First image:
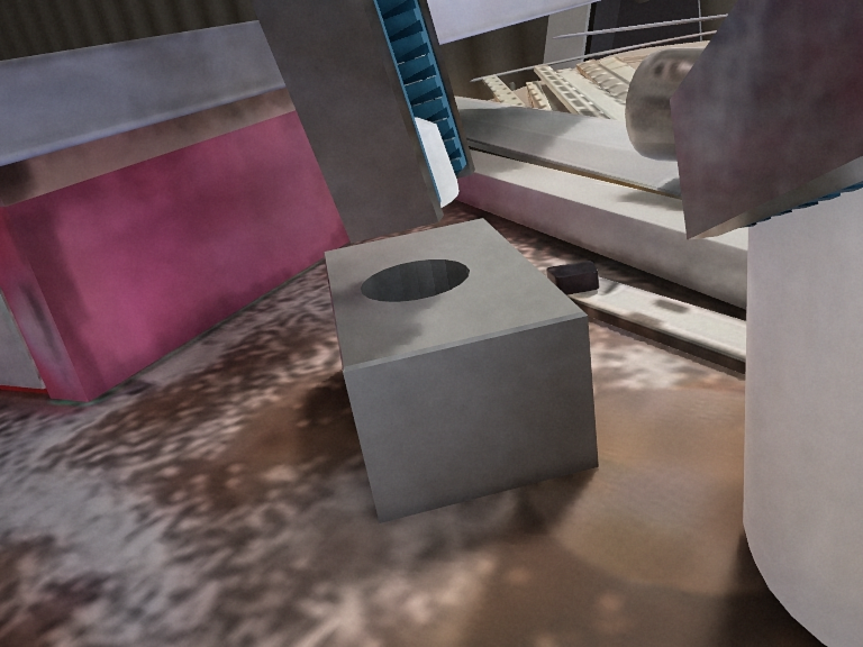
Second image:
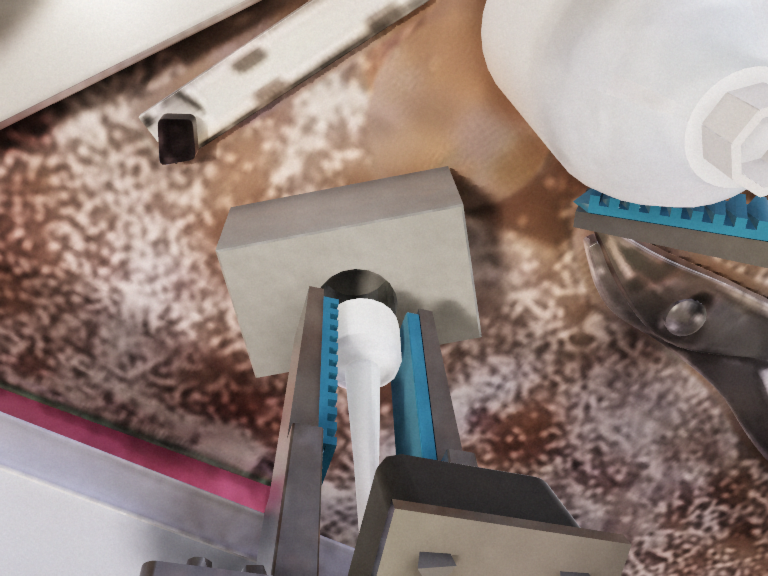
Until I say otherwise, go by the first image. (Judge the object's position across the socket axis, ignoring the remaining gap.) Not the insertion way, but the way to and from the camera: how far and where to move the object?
1 mm farther from the camera
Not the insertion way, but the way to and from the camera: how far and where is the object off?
1 mm too close to the camera
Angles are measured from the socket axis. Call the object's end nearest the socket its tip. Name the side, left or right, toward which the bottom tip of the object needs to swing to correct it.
left
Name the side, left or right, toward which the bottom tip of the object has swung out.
right
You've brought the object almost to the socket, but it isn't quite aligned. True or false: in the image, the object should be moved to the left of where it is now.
True
